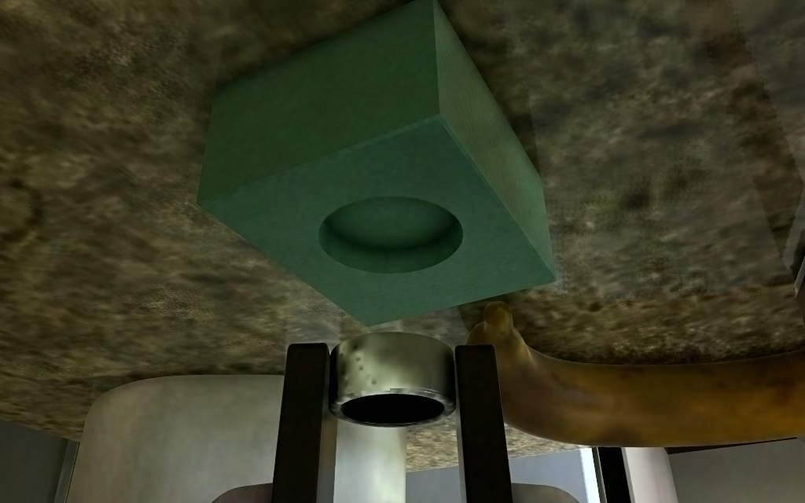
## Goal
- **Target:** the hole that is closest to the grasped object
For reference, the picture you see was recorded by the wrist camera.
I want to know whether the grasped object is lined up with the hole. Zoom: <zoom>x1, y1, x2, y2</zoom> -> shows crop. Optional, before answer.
<zoom>270, 90, 640, 460</zoom>
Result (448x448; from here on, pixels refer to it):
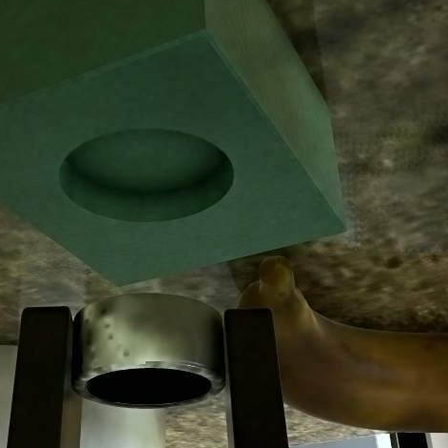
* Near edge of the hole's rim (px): (146, 128)
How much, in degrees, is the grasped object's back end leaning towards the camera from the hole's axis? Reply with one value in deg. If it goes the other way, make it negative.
-1
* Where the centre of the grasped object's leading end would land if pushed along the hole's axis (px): (146, 193)
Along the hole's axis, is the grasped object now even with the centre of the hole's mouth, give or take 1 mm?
No
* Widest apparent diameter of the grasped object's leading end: 149 px
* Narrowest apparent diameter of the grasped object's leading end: 55 px
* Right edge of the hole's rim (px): (233, 178)
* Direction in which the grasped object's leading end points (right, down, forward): [-0.01, -0.87, 0.50]
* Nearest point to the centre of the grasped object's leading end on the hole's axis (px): (148, 310)
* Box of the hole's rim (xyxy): [59, 128, 234, 222]
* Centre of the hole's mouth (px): (146, 179)
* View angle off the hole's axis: 58°
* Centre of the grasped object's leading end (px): (148, 321)
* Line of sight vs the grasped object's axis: 69°
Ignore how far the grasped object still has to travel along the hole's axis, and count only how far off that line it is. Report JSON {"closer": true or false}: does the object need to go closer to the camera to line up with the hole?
{"closer": true}
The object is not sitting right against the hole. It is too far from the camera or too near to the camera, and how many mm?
Too far from the camera, by 5 mm.
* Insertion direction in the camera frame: [-0.02, -0.86, 0.52]
